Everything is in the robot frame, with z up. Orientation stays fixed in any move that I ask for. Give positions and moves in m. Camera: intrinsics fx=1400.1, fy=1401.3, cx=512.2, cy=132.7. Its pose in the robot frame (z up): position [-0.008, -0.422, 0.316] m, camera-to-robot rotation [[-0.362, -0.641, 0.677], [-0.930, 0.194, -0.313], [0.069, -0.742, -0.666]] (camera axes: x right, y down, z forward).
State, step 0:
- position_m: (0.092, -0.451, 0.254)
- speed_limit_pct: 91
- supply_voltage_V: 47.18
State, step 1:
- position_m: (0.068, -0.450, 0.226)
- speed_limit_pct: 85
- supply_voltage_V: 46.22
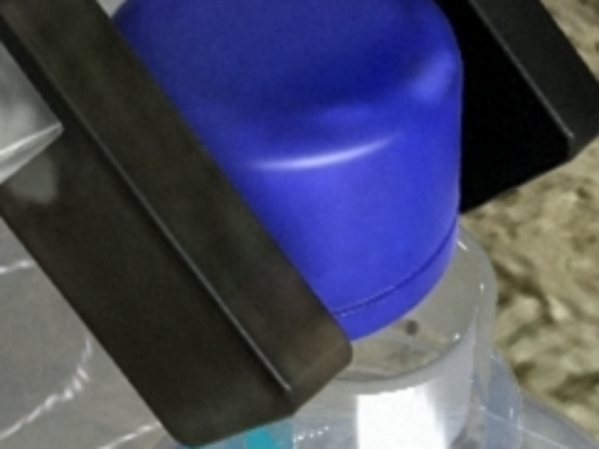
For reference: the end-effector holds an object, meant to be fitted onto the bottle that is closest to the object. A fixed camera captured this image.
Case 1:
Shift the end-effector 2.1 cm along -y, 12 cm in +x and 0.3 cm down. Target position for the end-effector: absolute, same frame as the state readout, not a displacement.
(0.188, -0.471, 0.223)
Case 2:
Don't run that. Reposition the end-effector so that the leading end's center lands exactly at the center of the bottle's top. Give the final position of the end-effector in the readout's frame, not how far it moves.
(0.065, -0.457, 0.218)
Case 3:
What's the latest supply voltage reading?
46.22 V
